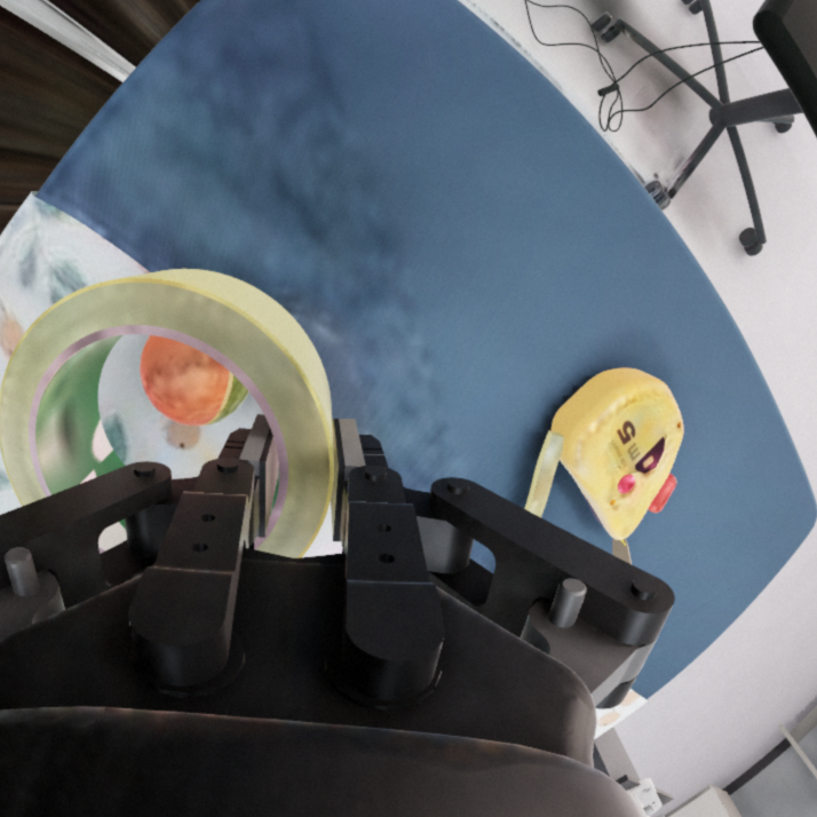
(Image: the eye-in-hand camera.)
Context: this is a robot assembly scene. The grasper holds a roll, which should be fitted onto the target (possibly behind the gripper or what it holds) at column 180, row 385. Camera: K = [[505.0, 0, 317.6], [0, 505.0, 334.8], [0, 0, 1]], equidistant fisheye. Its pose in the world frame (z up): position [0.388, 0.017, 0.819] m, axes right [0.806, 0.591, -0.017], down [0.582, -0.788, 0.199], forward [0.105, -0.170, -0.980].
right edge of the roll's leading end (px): (331, 413)
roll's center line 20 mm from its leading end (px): (174, 430)
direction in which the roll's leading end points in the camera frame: [0.01, -0.18, 0.98]

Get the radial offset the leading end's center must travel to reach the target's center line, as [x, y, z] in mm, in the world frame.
[-8.7, 2.1, 0.0]
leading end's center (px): (189, 411)
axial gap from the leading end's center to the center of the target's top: 10.3 mm
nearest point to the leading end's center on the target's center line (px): (173, 393)

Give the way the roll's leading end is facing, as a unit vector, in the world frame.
[0.01, -0.02, -1.00]

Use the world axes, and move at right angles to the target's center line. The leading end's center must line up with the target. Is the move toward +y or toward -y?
+y

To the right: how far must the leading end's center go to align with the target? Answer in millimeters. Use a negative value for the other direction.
-5.8

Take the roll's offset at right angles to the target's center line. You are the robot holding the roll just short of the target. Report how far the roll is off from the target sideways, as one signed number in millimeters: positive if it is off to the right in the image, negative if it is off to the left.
+5.8 mm

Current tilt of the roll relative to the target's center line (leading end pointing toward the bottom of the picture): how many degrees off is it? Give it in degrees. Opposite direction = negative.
+1
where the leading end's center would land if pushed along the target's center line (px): (196, 402)

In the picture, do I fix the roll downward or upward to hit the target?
Fix it upward in the picture.

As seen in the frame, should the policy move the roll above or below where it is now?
Above

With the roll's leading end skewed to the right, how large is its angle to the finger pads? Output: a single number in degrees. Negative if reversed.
0

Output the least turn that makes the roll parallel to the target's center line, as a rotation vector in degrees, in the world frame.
[1, 1, 0]
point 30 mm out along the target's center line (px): (156, 411)
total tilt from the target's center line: 1°
